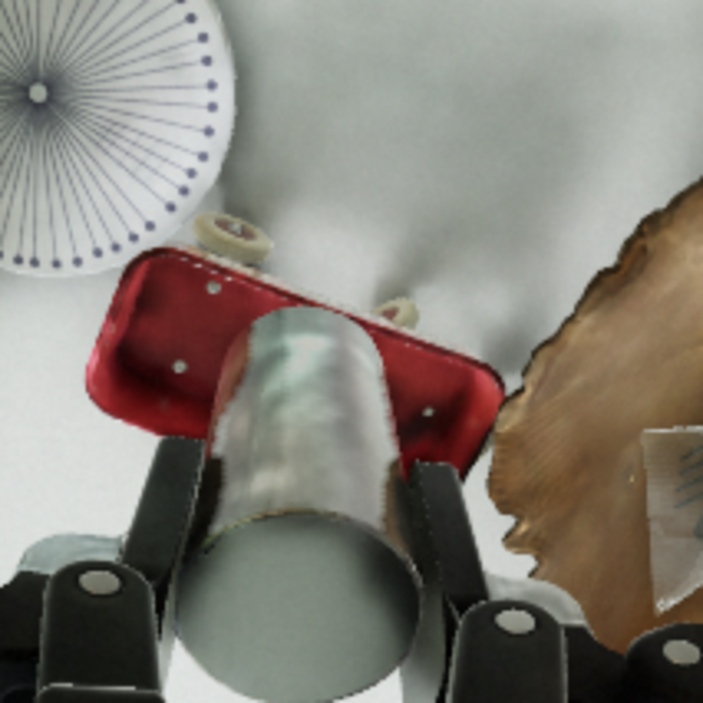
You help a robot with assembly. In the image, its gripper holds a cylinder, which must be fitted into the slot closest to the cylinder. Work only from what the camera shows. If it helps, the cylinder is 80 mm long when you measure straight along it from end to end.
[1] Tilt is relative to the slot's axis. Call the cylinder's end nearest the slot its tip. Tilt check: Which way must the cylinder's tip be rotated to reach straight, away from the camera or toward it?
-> The tip must be rotated 3° toward the camera.
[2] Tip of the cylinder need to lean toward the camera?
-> Yes
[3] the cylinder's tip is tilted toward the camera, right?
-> no
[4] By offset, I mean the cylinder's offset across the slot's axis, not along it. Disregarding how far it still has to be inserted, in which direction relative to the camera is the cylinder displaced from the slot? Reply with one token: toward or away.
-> toward
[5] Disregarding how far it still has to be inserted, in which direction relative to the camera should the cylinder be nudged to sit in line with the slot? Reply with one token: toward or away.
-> away
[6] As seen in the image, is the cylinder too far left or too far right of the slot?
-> Too far right
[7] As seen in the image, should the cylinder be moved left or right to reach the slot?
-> Left
